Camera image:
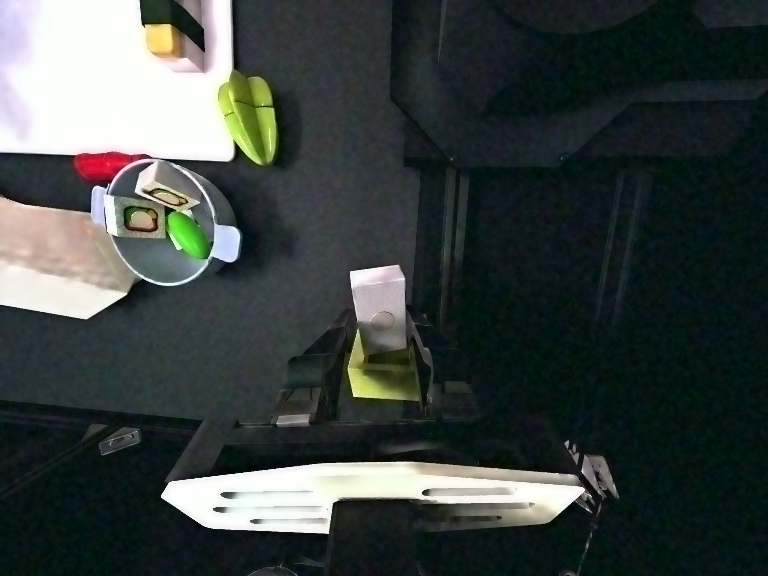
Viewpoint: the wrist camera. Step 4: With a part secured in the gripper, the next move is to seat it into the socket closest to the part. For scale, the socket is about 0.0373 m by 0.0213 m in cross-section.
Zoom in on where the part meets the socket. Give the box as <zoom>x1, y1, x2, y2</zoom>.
<zoom>320, 260, 460, 400</zoom>
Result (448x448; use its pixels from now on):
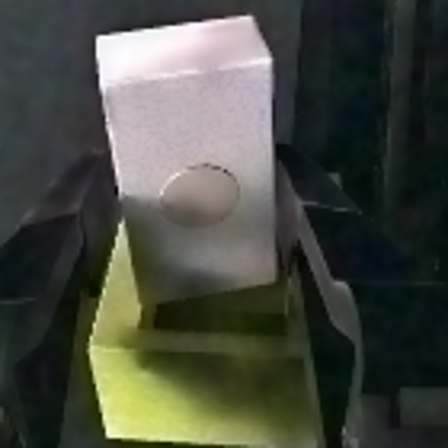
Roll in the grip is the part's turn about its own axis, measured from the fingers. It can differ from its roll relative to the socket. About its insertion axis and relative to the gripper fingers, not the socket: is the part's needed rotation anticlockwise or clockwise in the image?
clockwise
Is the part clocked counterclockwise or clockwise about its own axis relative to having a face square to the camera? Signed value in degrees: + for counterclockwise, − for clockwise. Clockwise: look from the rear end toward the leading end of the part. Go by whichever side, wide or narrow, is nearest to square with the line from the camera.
+5
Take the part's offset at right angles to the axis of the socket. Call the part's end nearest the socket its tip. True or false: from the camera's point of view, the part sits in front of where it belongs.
False
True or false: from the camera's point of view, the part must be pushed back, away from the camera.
False
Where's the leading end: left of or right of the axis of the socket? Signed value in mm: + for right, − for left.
-2.7
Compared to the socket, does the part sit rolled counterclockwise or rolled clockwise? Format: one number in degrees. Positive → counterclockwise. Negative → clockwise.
+15
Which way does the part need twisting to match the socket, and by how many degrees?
Clockwise, 15°
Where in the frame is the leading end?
[202, 266]
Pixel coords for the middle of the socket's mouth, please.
[215, 299]
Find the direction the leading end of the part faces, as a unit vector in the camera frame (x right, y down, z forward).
[0.07, 0.82, 0.57]
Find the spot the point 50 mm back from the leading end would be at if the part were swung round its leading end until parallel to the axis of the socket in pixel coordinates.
[192, 117]
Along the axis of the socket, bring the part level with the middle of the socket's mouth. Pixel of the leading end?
[203, 270]
